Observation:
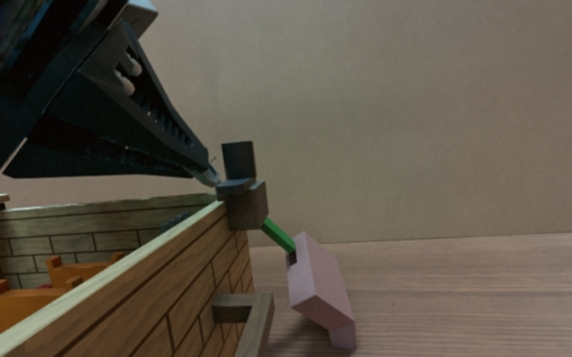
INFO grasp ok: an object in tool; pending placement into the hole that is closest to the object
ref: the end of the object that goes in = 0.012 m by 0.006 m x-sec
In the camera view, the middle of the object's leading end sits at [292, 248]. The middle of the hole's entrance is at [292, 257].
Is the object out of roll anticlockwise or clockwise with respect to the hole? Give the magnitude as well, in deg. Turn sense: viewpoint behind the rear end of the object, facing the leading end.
7° anticlockwise
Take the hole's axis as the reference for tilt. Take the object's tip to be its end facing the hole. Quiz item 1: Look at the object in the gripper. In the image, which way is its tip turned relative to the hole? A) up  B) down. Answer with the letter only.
B
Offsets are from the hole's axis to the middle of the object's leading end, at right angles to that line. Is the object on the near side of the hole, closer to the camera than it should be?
No
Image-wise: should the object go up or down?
Down
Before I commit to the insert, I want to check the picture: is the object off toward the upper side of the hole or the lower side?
It's off toward the upper side in the picture.
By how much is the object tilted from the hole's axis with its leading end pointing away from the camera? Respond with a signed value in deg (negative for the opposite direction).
-4
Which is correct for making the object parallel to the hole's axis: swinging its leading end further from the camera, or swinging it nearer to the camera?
Further
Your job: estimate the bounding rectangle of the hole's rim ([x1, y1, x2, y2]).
[288, 248, 297, 266]
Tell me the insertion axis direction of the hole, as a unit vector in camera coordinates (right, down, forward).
[0.63, 0.61, 0.47]
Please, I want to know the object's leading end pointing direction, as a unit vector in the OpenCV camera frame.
[0.64, 0.66, 0.40]
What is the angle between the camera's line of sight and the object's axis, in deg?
54
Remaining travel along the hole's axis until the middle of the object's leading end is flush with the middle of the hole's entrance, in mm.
3.7 mm
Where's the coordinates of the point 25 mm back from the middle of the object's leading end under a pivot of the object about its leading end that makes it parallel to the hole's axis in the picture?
[272, 232]
